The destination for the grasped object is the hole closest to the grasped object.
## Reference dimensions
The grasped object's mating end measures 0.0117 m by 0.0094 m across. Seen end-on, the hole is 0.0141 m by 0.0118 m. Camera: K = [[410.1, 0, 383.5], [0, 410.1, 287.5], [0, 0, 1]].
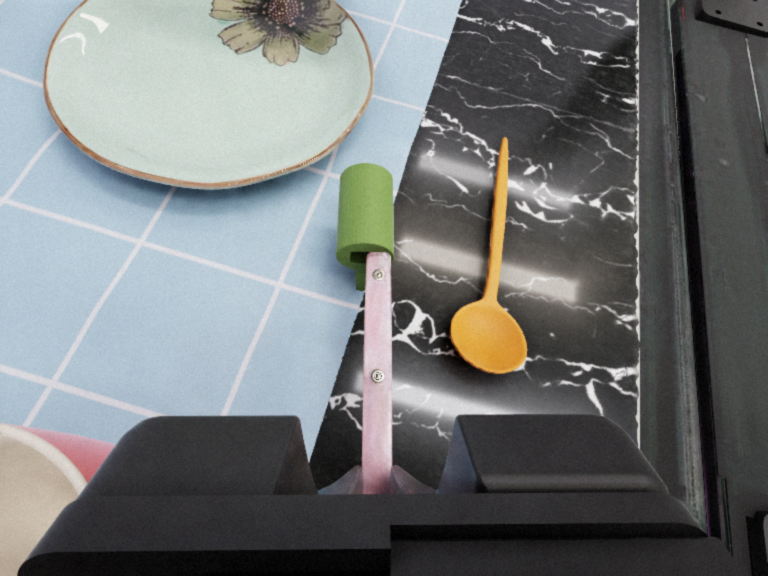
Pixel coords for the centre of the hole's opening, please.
[365, 257]
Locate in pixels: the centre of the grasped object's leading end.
[378, 255]
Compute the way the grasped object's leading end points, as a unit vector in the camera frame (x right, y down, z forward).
[0.00, -0.91, 0.41]
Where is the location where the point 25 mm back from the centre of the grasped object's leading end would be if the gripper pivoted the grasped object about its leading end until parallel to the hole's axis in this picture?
[378, 304]
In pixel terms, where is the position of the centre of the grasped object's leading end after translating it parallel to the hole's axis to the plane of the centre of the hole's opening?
[378, 254]
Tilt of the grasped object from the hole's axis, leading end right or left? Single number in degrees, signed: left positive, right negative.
0
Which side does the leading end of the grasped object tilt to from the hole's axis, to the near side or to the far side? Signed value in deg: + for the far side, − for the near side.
0
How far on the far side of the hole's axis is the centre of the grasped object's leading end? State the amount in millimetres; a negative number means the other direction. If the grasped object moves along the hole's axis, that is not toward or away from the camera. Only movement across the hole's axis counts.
-4
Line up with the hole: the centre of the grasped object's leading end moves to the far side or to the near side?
far side
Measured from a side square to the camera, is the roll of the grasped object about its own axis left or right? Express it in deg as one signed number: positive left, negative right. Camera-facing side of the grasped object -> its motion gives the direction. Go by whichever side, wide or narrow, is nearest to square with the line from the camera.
-2
